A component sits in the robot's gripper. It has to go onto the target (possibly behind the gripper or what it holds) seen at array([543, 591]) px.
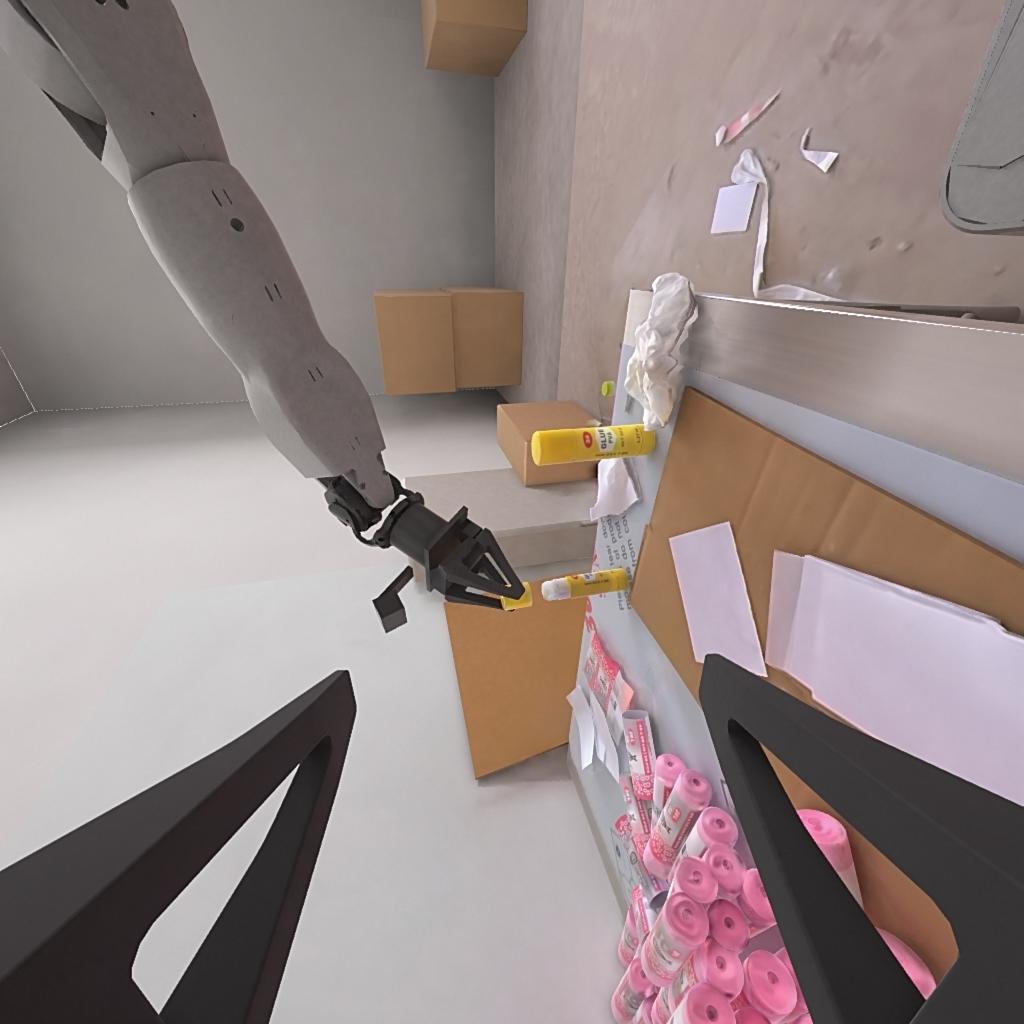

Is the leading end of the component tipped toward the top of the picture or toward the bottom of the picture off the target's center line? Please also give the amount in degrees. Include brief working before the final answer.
Leading end at (528, 593)
20 mm back along its center line: (510, 597)
If it were straight, that would be at (510, 596)
The difference has a component of 0.2 px toward the bottom of the picture
At about 0.95 px/mm, that's 0.2 / 0.95 = 0.2 mm
Its back end leans asin(0.2 / 20) = 1° that way, so its leading end points toward the top of the picture
=> Up, 1 degree
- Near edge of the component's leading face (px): (531, 593)
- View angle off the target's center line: 74 degrees
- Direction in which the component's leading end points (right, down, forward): [0.97, -0.12, 0.23]
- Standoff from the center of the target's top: 16.8 mm
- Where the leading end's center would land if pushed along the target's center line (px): (543, 591)
